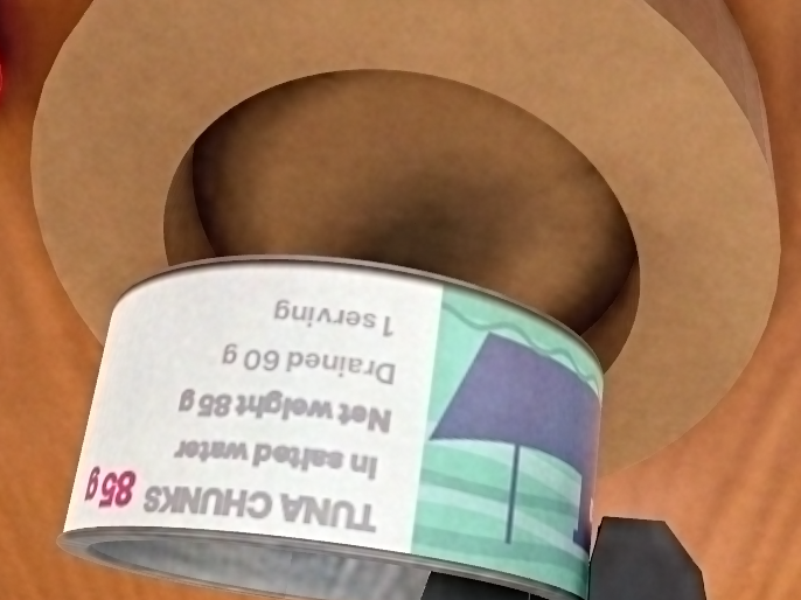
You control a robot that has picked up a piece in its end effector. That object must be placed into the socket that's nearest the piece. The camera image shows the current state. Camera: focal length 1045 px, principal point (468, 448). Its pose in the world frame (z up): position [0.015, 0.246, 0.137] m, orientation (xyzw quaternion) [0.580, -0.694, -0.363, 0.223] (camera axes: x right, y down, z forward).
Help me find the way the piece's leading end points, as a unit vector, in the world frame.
[0.42, -0.11, -0.90]

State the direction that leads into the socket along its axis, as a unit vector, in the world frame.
[0.00, 0.00, -1.00]

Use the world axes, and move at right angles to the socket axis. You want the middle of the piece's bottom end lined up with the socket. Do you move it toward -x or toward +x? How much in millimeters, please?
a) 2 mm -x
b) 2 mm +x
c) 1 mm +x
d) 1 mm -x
d

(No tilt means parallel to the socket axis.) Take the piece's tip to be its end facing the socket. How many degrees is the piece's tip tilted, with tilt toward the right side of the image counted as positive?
-5°

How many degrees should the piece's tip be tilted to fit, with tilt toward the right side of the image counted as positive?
5°

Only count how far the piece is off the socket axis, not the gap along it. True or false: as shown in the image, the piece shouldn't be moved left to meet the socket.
True

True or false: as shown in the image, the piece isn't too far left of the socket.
False

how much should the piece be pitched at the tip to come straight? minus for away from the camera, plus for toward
-25°

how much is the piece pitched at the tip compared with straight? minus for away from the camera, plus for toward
+25°

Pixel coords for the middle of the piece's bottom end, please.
(363, 355)

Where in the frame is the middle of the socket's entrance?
(400, 286)

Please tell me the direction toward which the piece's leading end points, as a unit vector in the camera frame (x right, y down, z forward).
[0.11, -0.96, 0.24]

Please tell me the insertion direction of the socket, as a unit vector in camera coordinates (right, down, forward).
[0.11, -0.76, 0.64]

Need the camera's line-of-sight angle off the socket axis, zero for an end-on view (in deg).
42°

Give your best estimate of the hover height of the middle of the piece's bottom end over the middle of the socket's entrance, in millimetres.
15 mm

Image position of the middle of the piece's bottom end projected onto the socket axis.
(384, 356)

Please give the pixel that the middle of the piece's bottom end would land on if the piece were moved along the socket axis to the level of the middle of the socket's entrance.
(381, 284)
